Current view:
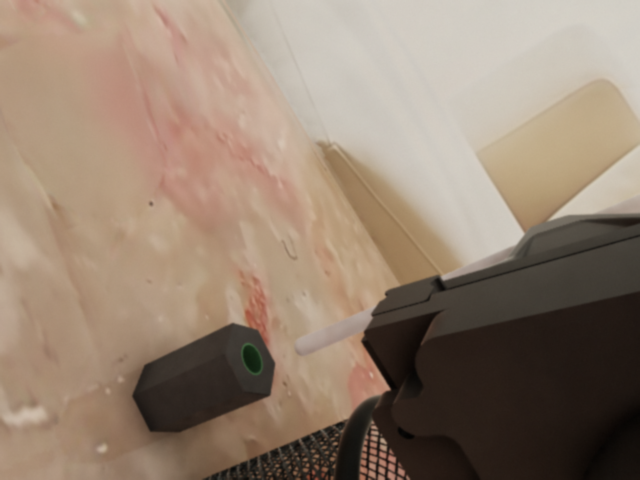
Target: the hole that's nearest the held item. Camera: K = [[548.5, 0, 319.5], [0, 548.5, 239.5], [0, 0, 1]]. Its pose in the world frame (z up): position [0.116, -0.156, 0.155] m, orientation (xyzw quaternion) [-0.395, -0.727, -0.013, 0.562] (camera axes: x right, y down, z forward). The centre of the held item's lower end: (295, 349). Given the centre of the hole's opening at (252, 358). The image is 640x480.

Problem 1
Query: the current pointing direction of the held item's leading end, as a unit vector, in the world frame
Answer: [-0.01, 0.00, -1.00]
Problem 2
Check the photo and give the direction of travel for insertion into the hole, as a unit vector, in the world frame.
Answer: [0.00, 0.00, -1.00]
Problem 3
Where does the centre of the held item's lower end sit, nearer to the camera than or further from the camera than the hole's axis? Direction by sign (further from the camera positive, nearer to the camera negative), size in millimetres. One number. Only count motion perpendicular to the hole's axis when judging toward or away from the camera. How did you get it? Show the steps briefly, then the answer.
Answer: Leading end at (295, 349), hole at (252, 358)
Gap along the axis ≈ 19.1 mm
Pushed straight in, it lands at (251, 368)
Its miss has a component of 4.3 px nearer to the camera
Scale that way ≈ 1.58 px/mm
Offset = 4.3 / 1.58 = 2.7 mm
Answer: -2.7
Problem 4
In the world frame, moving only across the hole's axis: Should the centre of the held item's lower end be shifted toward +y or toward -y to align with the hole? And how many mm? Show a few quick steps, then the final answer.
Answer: Move toward the bottom of the picture ≈ -3.1 mm, along [0.64, 0.77, 0.00]
Move further from the camera ≈ 2.7 mm, along [-0.77, 0.64, 0.00]
y: -3.1 × 0.77 + 2.7 × 0.64 = -0.7 mm
Answer: -y, 0.7 mm
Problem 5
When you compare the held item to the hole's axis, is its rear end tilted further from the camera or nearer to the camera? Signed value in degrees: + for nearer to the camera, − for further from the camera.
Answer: 0
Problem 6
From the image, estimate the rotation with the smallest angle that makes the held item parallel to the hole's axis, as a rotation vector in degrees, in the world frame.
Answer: [0, 0, 0]
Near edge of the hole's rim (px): (244, 362)
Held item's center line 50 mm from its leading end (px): (428, 293)
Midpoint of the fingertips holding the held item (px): (557, 234)
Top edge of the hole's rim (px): (246, 345)
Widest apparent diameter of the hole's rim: 30 px
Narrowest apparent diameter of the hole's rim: 16 px
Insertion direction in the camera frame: [-0.83, 0.42, 0.37]
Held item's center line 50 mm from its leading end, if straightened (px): (428, 292)
